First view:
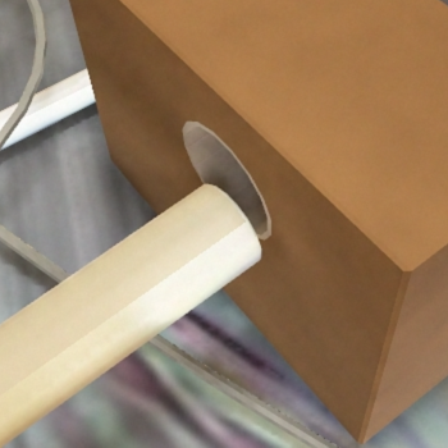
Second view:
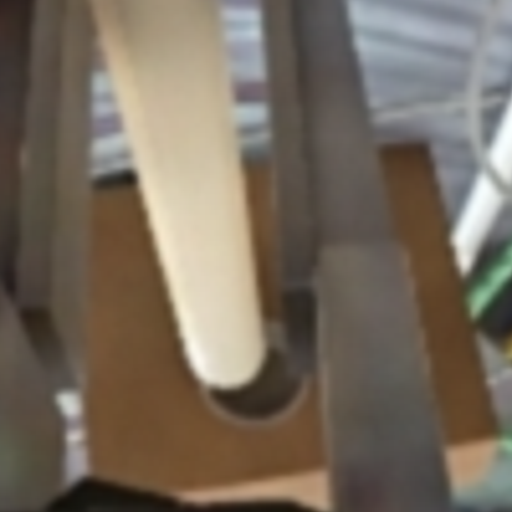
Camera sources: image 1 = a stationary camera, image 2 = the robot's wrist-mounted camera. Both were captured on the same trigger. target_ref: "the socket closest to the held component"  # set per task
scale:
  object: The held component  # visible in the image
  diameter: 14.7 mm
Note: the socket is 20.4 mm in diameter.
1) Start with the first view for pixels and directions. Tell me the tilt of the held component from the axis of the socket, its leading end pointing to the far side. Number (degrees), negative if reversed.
0
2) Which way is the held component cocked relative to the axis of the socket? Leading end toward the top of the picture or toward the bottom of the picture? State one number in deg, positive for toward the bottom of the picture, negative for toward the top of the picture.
0
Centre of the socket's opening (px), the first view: (225,180)
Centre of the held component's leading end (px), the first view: (233,220)
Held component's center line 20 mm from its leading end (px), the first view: (132,292)
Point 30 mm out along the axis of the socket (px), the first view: (70,287)
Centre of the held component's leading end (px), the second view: (227,353)
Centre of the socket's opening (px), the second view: (254,371)
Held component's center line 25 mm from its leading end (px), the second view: (217,305)
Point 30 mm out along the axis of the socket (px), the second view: (246,314)
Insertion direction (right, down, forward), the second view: [0.05, 0.45, 0.89]
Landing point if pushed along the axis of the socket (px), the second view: (227,357)
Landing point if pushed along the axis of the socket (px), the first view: (245,212)
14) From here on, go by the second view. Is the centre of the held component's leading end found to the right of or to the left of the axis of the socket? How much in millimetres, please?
Left, 4.8 mm
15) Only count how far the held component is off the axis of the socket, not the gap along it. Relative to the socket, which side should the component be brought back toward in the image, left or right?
Right
